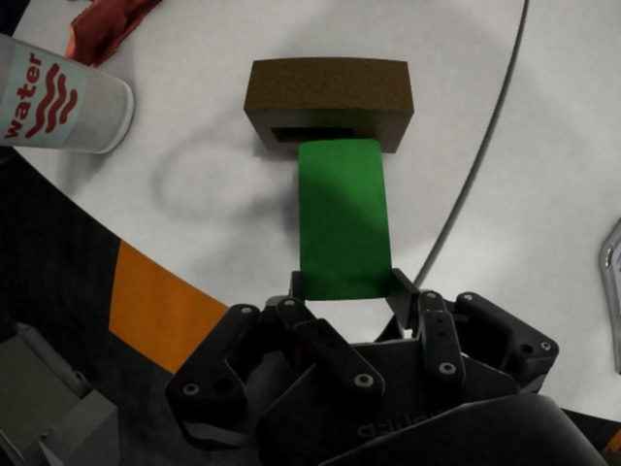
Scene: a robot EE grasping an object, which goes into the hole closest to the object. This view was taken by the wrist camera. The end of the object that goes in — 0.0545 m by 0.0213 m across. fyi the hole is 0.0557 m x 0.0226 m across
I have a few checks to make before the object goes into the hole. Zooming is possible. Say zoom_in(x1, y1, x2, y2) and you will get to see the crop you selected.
zoom_in(190, 50, 470, 330)
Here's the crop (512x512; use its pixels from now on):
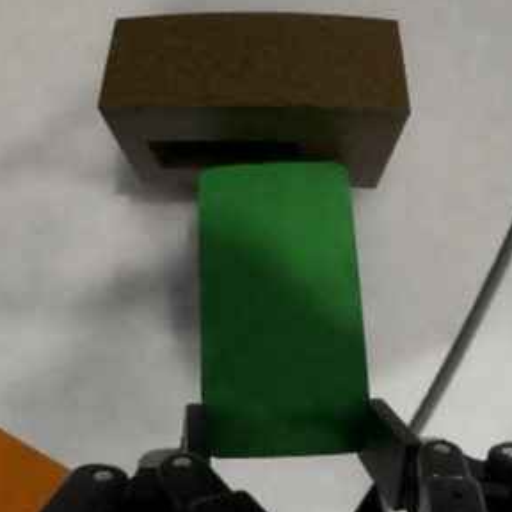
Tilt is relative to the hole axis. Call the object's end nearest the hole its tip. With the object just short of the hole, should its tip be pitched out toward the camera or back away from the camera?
Out toward the camera
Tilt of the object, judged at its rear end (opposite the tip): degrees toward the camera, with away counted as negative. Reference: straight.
2°
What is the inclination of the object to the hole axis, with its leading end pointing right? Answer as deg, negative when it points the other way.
-5
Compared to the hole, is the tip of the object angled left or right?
Left.
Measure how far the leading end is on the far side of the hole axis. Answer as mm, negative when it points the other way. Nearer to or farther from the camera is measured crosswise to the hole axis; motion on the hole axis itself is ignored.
5.8
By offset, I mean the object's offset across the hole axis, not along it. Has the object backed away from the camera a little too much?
Yes
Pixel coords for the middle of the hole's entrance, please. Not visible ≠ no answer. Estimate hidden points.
(224, 155)
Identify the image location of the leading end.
(272, 175)
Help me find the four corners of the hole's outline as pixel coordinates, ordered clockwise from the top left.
(145, 141), (301, 142), (298, 170), (158, 168)
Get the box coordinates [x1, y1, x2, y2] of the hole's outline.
[145, 141, 301, 170]
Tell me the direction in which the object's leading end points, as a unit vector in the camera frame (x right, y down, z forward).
[-0.03, -0.98, 0.18]
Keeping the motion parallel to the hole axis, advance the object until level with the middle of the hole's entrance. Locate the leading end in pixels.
(272, 164)
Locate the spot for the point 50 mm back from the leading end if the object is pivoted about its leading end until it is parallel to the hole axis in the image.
(268, 303)
